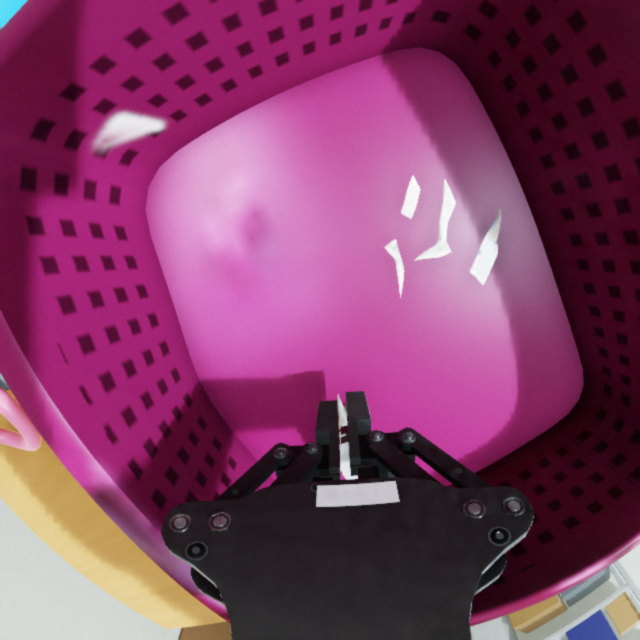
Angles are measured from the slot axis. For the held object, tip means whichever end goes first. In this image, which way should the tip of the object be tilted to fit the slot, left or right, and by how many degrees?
Right, 13.2 degrees

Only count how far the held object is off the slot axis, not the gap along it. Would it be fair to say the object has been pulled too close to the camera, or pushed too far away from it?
pulled

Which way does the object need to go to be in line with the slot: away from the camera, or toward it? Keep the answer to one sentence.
It needs to go away from the camera.

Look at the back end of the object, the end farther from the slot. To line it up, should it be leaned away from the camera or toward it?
Away

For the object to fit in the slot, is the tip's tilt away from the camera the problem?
Yes

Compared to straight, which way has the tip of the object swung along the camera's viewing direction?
Away from the camera

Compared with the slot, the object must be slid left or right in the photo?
Left

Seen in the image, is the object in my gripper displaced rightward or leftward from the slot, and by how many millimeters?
Rightward, 3 mm
